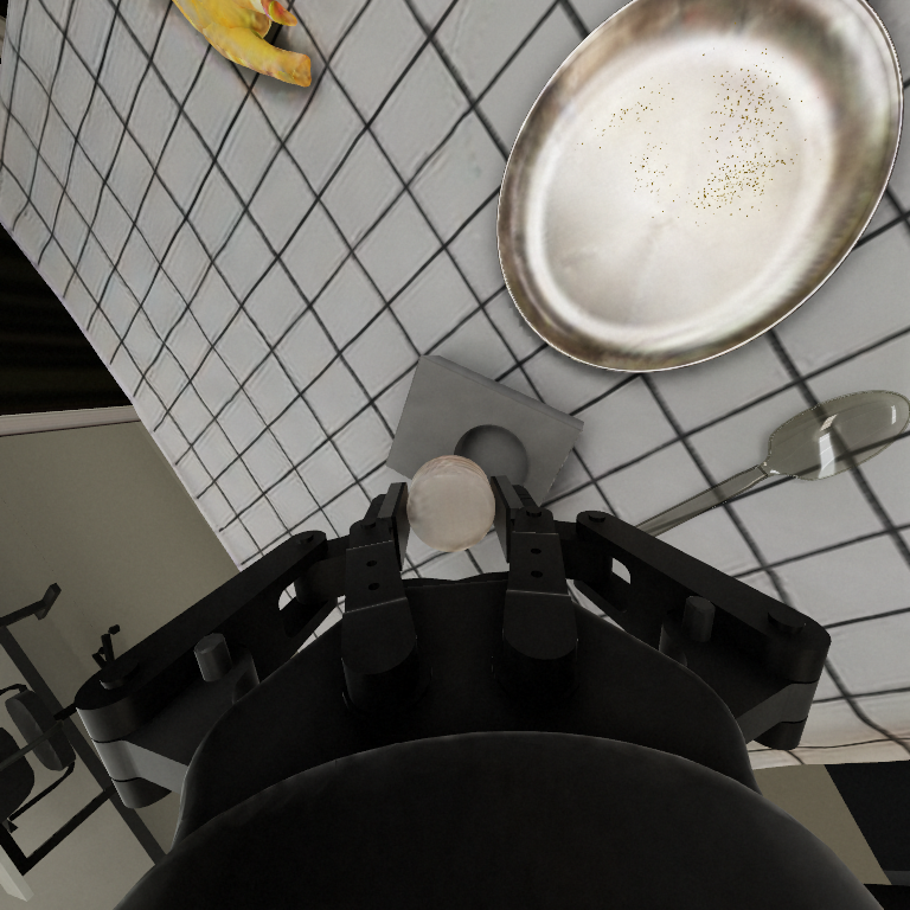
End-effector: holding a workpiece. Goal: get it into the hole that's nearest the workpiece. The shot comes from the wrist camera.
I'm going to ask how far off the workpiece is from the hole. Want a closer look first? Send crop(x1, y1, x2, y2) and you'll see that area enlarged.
crop(380, 390, 550, 560)
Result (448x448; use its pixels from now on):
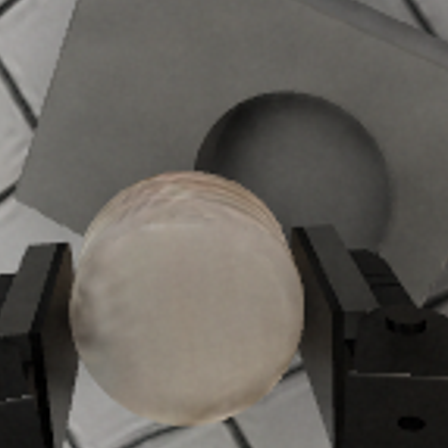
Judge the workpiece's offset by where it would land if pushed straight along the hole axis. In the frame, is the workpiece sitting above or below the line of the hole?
Below
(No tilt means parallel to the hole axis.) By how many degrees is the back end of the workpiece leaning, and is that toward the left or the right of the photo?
24°, toward the right.
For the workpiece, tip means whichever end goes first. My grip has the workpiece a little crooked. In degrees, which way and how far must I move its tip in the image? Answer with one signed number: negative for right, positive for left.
-24°
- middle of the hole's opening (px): [288, 196]
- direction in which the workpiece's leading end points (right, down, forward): [-0.04, -0.29, 0.96]
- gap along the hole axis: 31.0 mm
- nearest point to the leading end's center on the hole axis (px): [238, 246]
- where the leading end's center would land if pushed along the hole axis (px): [241, 222]
